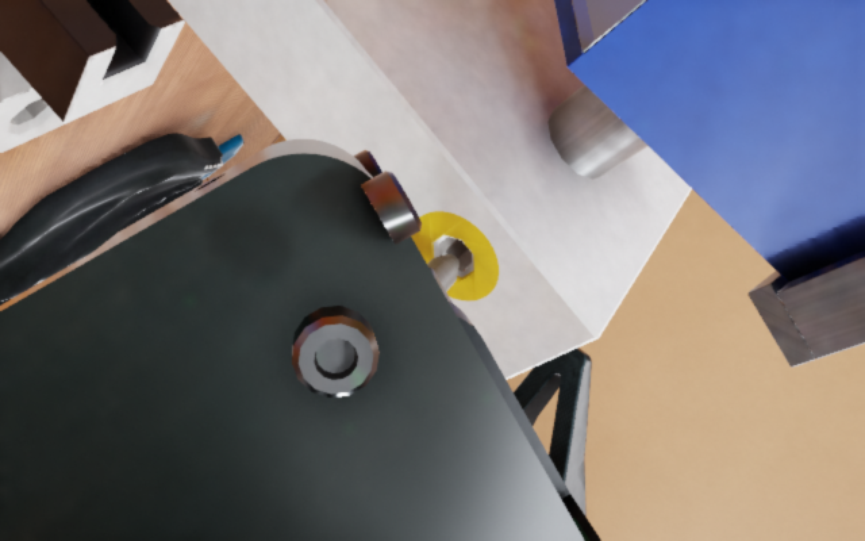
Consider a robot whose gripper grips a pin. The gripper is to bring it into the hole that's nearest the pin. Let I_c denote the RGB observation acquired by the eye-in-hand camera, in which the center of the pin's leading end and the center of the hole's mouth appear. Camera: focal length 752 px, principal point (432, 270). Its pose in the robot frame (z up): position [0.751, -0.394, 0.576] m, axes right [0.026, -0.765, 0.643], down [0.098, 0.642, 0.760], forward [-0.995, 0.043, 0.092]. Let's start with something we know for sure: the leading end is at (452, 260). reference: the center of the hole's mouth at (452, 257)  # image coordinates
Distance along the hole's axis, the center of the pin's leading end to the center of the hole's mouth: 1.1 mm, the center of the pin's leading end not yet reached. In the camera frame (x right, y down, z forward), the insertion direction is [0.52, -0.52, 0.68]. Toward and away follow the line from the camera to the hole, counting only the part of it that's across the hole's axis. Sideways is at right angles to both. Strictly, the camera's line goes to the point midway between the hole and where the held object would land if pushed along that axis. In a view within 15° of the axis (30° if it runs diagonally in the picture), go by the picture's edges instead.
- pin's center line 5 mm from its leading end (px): (442, 271)
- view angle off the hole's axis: 46 degrees
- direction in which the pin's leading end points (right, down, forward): [0.49, -0.52, 0.70]
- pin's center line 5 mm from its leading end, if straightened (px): (442, 271)
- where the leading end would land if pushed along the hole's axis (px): (454, 258)
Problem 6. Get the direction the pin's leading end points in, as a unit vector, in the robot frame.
[-0.73, -0.68, -0.02]
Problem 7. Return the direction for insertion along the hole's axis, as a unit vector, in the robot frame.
[-0.71, -0.71, 0.00]
